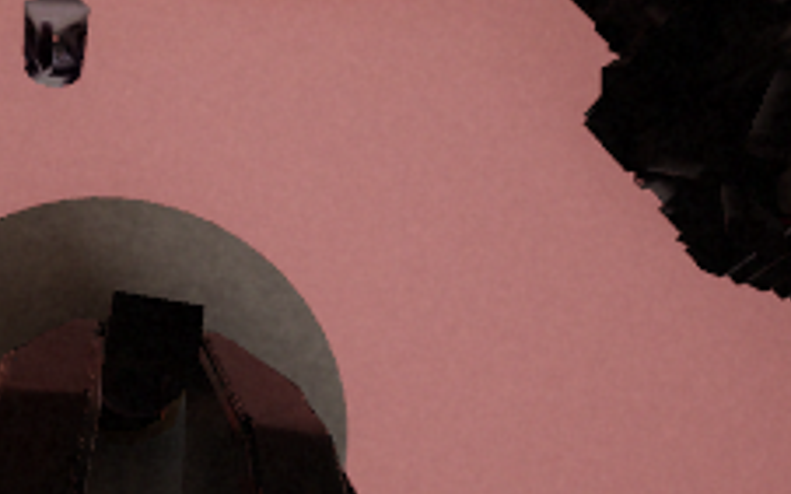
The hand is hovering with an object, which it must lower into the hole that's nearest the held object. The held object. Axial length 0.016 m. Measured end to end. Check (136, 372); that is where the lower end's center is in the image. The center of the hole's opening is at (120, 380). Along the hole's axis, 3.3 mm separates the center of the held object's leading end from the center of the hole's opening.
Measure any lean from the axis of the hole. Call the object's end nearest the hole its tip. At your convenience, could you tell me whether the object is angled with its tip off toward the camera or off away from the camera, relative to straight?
Away
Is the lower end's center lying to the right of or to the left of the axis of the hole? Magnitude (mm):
1.7 mm right
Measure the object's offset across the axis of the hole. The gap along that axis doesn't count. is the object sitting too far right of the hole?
yes
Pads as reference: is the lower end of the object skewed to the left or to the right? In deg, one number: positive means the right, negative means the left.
0
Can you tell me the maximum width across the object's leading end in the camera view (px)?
92
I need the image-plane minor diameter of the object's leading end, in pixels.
88
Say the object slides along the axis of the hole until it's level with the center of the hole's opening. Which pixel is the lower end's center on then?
(133, 384)
